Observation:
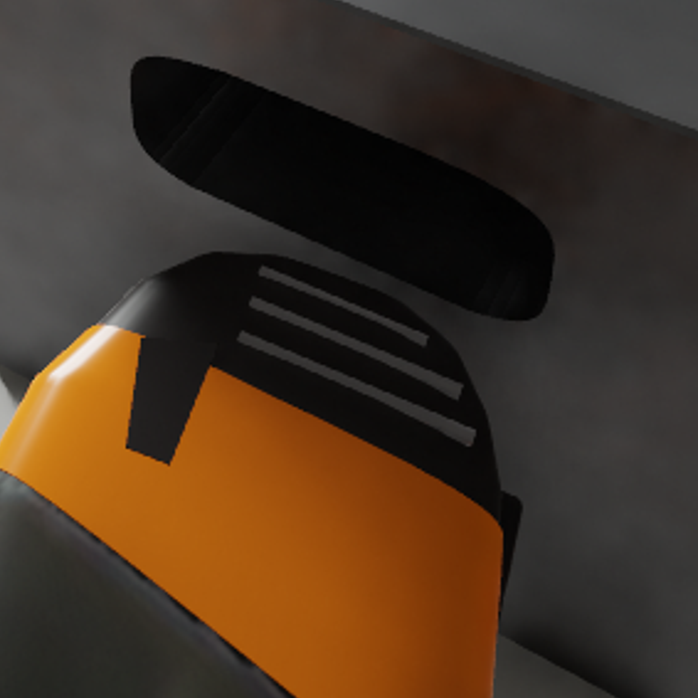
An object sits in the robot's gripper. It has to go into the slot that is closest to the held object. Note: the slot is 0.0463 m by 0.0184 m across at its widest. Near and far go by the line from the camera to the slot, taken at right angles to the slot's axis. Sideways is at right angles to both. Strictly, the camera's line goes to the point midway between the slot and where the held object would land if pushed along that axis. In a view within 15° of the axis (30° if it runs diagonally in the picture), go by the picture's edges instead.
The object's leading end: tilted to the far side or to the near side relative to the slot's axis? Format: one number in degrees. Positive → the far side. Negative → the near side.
-4

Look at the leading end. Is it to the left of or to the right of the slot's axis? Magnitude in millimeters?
right, 6.8 mm

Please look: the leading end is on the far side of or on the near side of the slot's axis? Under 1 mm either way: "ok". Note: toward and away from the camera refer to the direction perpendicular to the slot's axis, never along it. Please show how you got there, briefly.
Leading end at [330, 305], slot at [326, 182]
Gap along the axis ≈ 6.0 mm
Pushed straight in, it lands at [357, 262]
Its miss has a component of 46.3 px to the far side
Scale that way ≈ 6.2 px/mm
Offset = 46.3 / 6.2 = 7.5 mm
Final answer: far side

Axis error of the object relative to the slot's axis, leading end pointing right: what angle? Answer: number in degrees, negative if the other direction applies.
-12

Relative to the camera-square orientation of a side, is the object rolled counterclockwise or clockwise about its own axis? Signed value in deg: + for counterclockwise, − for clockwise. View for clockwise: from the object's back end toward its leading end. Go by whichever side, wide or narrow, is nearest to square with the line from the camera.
2

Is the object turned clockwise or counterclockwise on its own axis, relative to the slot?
clockwise

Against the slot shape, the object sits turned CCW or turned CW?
CW
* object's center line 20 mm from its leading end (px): [261, 502]
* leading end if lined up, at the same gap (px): [298, 223]
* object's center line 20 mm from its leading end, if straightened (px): [225, 470]
